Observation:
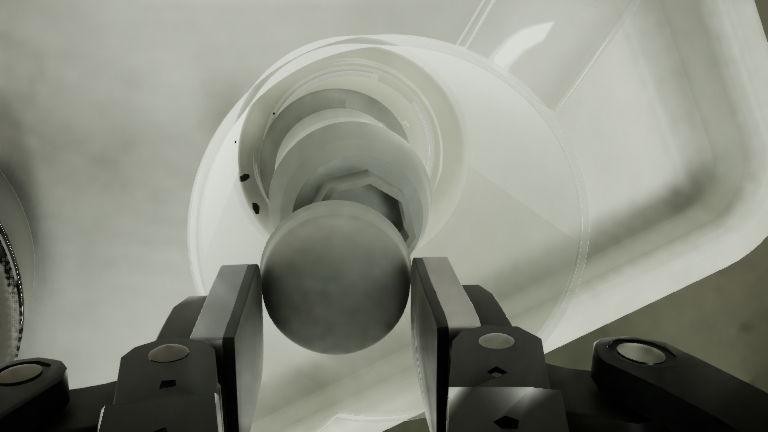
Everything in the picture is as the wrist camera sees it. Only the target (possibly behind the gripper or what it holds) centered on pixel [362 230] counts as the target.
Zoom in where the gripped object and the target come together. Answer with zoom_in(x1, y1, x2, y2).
zoom_in(200, 90, 520, 410)
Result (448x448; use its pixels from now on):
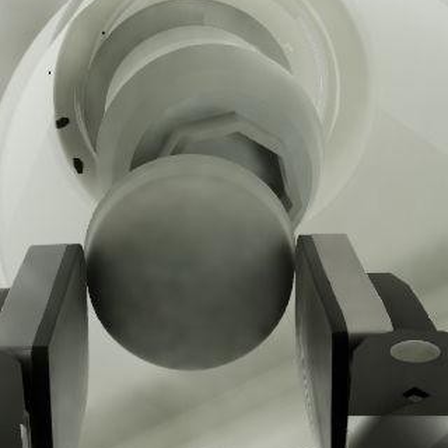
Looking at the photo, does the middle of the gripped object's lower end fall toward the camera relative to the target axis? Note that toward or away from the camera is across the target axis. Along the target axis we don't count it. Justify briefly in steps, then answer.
Leading end at (190, 257), target at (227, 196)
Gap along the axis ≈ 17.2 mm
Pushed straight on, it lands at (181, 219)
Its miss has a component of 7.5 px away from the camera
Scale that way ≈ 6.15 px/mm
Offset = 7.5 / 6.15 = 1.2 mm
Final answer: No
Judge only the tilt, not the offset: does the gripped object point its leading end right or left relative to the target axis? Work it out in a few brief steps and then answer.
Leading end at (190, 257)
10 mm back along its center line: (190, 282)
If it were straight, that would be at (197, 282)
The difference has a component of 5.9 px left
At about 7.61 px/mm, that's 5.9 / 7.61 = 0.8 mm
Its tail end leans asin(0.8 / 10) = 5° that way, so its leading end points right
Final answer: Right
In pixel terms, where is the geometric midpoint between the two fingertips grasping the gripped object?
(190, 298)
